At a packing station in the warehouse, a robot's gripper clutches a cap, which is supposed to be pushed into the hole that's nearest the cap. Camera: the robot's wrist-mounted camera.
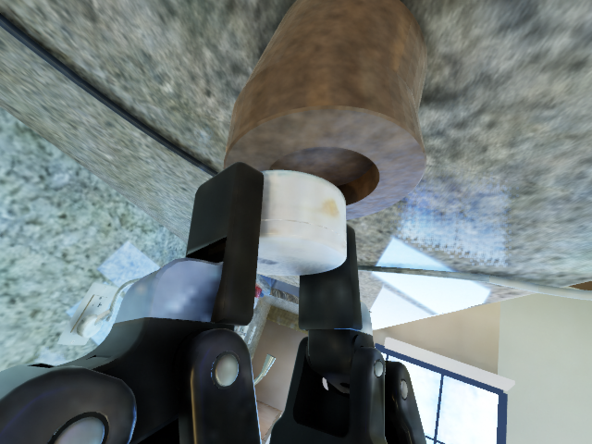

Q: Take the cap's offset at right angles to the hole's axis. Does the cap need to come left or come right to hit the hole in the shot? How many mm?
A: Right, 13 mm

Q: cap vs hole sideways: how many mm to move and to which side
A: 13 mm, right

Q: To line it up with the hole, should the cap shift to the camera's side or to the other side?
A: the other side
